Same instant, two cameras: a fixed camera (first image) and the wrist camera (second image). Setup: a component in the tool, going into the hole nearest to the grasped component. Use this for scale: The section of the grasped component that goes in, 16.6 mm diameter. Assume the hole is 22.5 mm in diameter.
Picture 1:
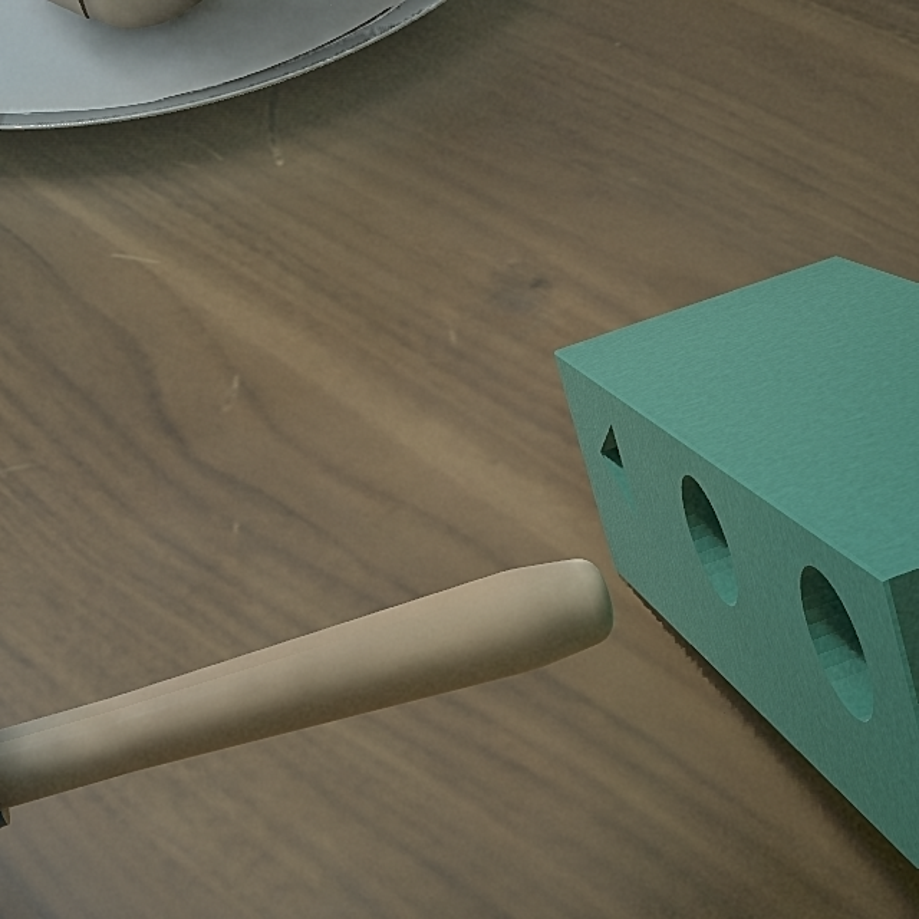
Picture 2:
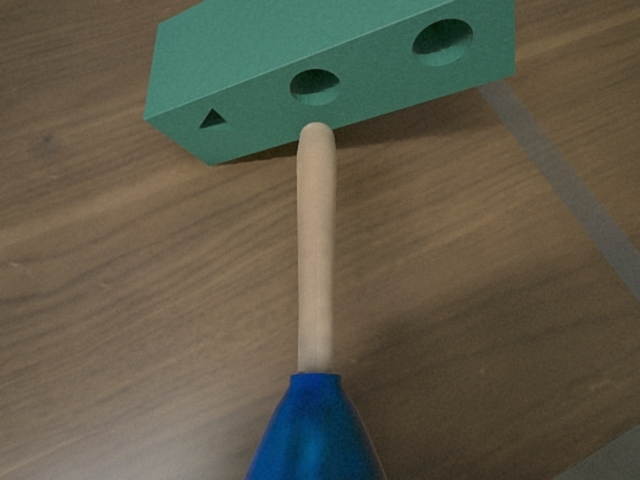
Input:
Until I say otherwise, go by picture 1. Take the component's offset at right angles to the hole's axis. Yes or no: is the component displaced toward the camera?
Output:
No

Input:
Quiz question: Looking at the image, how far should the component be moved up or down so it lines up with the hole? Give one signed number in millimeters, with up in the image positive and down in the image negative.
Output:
+2.9 mm

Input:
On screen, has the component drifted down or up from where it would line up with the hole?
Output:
Down

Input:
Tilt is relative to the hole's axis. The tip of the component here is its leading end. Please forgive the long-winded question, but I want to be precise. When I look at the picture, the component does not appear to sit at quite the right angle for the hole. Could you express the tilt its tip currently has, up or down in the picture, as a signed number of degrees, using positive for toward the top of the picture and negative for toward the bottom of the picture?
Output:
-3°

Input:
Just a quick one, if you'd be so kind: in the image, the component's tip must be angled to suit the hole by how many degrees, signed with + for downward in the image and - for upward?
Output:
-3°

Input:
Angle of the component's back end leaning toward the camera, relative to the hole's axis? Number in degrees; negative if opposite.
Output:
1
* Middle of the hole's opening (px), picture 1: [708, 540]
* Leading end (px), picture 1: [605, 595]
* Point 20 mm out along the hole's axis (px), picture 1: [594, 580]
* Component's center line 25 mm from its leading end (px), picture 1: [458, 638]
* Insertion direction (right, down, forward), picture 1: [0.94, -0.32, 0.13]
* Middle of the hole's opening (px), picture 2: [315, 88]
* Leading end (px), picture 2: [317, 129]
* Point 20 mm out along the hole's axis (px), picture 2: [316, 126]
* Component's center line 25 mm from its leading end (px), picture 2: [316, 179]
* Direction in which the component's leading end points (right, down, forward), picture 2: [0.00, -0.91, 0.40]
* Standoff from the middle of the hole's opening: 18.7 mm
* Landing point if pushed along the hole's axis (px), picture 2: [316, 94]
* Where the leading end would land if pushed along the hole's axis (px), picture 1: [711, 558]
